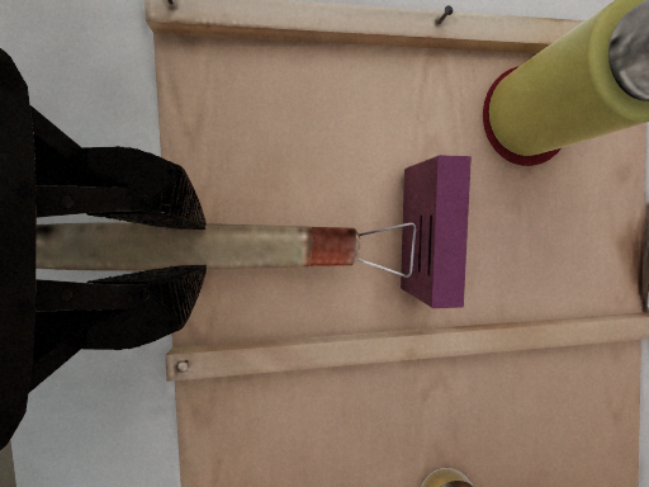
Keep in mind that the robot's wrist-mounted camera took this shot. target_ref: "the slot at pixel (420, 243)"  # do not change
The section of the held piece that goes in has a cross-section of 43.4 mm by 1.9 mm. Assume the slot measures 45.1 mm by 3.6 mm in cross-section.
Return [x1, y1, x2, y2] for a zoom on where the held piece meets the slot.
[180, 150, 470, 440]
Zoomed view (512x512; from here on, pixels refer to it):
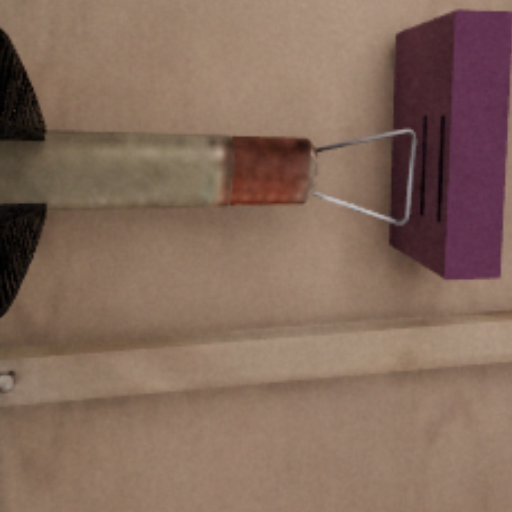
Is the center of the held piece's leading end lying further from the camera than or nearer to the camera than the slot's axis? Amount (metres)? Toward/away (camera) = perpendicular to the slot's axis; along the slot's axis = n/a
Can't tell exactly from this view: somewhere between 0.0030 m nearer and 0.0070 m further. A closer look or another angle would help.
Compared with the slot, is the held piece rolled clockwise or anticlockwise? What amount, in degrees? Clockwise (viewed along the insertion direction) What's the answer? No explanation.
3° clockwise
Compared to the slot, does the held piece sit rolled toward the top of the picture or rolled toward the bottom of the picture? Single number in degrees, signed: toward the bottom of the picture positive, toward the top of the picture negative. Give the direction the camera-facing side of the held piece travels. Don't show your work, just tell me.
3
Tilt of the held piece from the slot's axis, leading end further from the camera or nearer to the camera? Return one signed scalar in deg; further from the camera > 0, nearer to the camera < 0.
12
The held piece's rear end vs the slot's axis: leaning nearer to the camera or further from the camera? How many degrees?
12° nearer
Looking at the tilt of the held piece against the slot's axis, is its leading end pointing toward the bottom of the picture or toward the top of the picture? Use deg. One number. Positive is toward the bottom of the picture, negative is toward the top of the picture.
0
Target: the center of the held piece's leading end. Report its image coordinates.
(412, 177)
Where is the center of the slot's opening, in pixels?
(423, 165)
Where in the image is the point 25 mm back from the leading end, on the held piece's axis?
(364, 177)
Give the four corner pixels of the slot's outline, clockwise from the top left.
(423, 114), (427, 114), (423, 216), (420, 215)
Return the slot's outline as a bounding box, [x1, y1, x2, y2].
[420, 114, 427, 216]
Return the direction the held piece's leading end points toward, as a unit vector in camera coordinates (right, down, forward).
[0.94, 0.00, 0.34]
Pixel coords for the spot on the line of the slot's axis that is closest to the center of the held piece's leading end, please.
(416, 165)
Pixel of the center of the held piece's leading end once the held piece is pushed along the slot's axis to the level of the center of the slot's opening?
(420, 177)
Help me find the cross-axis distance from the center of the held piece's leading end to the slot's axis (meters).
0.0065
